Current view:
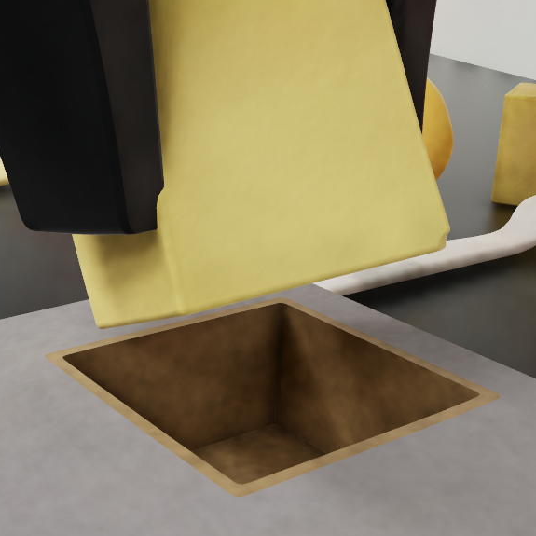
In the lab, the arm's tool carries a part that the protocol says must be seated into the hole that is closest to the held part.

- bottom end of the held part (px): [261, 292]
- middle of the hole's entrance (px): [264, 375]
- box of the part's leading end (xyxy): [95, 246, 458, 331]
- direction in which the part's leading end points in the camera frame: [0.24, 0.97, 0.00]
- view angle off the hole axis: 64 degrees
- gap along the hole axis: 12 mm
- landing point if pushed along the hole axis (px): [257, 376]
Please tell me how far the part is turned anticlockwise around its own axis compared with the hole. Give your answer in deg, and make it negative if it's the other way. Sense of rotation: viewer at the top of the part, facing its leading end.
-12
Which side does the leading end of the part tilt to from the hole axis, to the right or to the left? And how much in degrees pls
16 degrees right
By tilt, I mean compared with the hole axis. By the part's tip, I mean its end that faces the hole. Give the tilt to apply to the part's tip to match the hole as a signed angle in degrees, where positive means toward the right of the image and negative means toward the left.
-16°
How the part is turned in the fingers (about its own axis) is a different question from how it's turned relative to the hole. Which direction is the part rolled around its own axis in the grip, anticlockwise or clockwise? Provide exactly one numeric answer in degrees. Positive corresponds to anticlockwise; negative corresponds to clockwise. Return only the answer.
-13
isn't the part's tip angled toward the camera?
yes
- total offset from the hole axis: 1 mm
